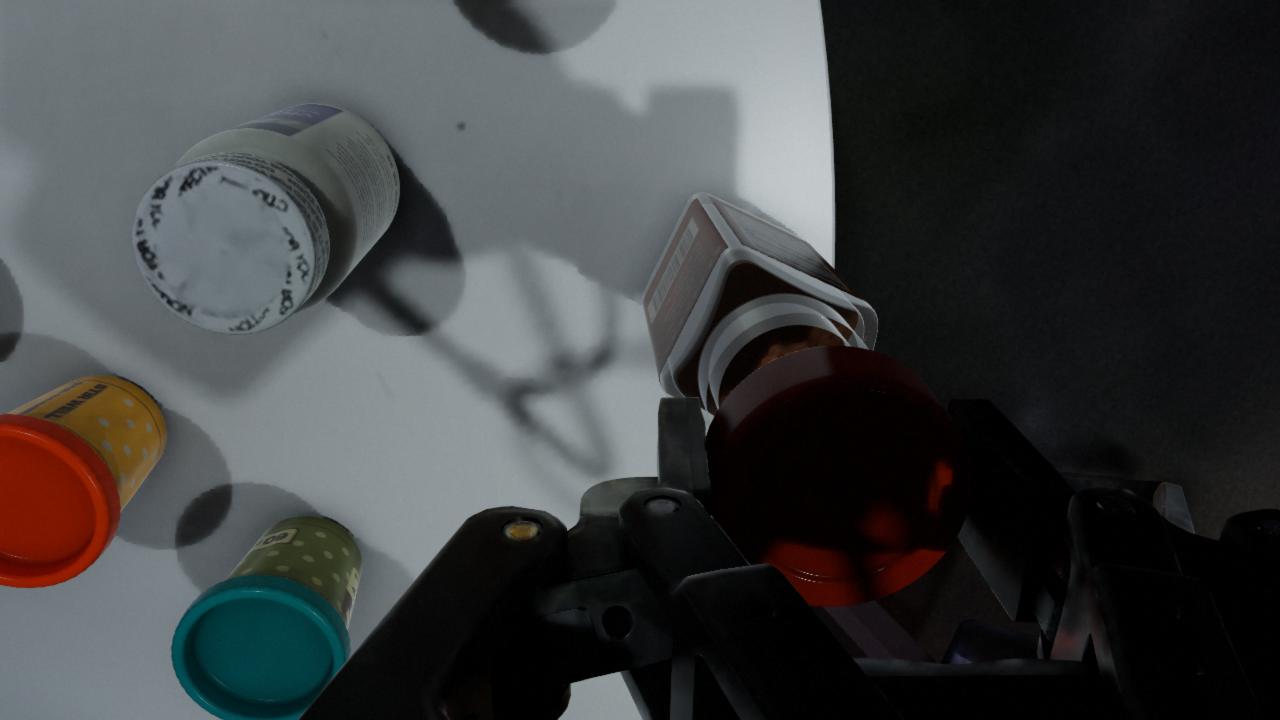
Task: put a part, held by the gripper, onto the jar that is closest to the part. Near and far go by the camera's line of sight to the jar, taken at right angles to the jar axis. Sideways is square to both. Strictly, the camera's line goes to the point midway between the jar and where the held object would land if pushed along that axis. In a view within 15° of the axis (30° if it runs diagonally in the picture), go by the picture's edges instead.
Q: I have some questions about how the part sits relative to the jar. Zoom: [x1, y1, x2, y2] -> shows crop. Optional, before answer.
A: [650, 160, 1080, 590]
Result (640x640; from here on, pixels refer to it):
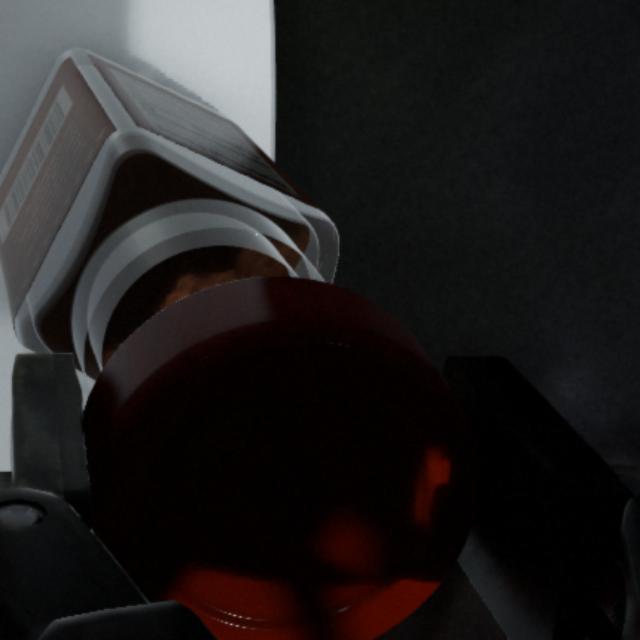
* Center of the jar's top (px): (213,353)
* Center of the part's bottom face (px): (260,447)
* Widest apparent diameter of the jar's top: 262 px
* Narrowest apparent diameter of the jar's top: 235 px
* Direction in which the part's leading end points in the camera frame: [-0.01, -0.37, 0.93]

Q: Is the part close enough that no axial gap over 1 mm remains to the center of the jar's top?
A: No
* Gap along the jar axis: 38 mm
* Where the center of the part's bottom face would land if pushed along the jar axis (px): (196,330)
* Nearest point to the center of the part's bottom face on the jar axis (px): (279,473)

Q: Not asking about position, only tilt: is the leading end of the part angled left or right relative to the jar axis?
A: Right

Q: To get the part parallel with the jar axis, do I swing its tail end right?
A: Yes

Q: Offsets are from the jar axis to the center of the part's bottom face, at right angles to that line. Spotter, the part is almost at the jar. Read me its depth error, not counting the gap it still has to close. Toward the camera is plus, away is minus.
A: +4 mm

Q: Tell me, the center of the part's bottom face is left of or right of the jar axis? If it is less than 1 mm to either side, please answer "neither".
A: neither

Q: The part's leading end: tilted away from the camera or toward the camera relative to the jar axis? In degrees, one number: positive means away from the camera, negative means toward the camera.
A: 0
